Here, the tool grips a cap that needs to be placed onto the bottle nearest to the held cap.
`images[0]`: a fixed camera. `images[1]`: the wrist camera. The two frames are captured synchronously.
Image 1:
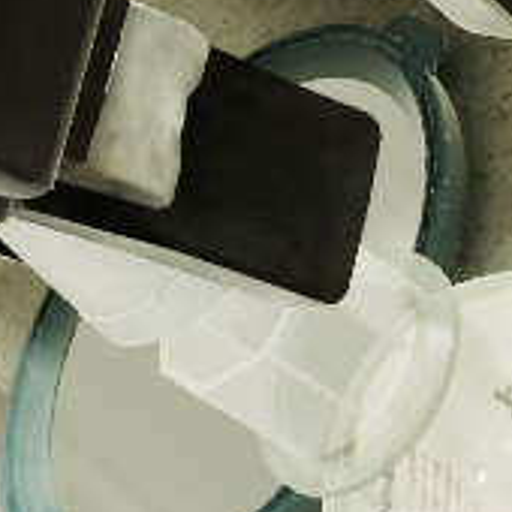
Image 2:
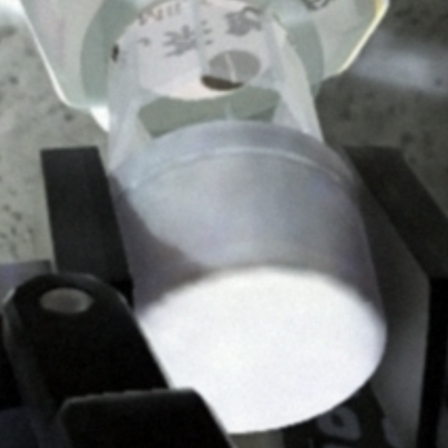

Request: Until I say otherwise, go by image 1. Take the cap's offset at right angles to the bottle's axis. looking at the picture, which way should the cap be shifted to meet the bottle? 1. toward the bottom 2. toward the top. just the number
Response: 1
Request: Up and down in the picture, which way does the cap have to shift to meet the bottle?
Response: Down
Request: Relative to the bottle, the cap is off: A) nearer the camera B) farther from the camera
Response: B
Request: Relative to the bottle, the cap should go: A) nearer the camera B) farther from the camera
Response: A
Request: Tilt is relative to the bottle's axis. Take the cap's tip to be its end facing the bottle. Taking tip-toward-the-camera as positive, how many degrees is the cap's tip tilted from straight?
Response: 7 degrees
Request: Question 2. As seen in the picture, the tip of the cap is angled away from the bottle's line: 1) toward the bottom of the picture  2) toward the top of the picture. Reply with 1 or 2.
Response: 1
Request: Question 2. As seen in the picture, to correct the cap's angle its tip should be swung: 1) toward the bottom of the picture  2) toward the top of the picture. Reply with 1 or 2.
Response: 2
